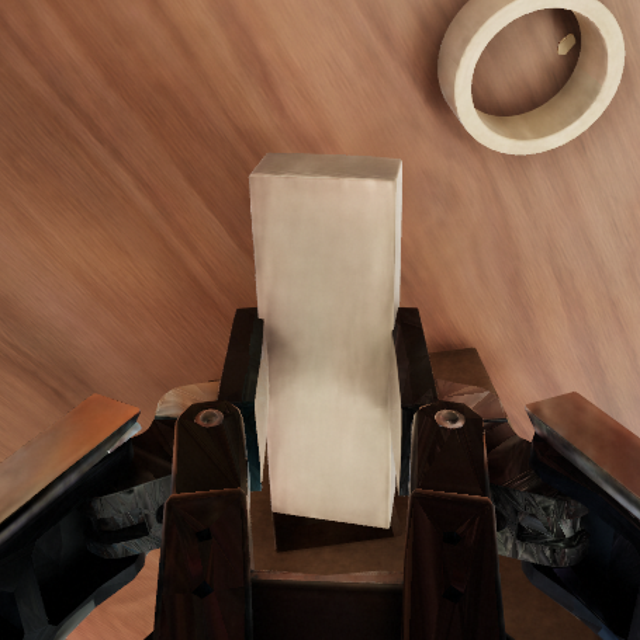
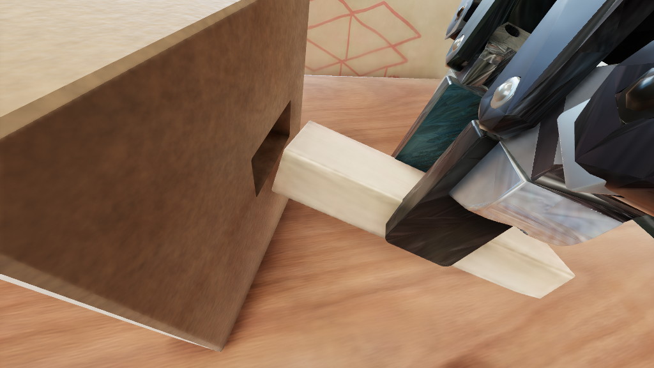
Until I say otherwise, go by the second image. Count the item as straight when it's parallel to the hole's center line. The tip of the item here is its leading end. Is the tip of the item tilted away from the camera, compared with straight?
No
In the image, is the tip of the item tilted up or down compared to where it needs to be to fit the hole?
up
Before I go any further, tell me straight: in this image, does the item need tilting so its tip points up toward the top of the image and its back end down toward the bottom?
No
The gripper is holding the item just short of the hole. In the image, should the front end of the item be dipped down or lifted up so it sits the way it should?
down
